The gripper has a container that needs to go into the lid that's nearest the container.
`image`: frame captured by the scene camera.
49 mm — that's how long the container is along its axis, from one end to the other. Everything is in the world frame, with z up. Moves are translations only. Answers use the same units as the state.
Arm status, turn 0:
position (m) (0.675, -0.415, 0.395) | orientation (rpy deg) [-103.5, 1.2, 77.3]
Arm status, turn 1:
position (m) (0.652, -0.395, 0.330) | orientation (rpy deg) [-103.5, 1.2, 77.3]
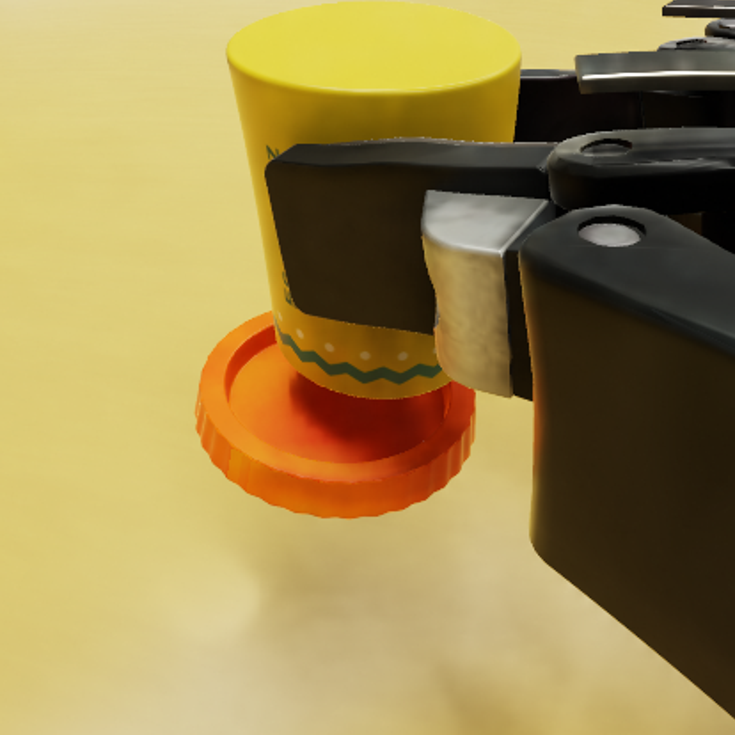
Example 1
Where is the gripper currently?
(0.652, -0.395, 0.330)
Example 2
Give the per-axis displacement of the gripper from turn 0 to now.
(-0.023, 0.020, -0.065)
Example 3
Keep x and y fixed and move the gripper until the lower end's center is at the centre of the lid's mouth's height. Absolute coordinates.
(0.652, -0.395, 0.322)
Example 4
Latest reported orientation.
[-103.5, 1.2, 77.3]
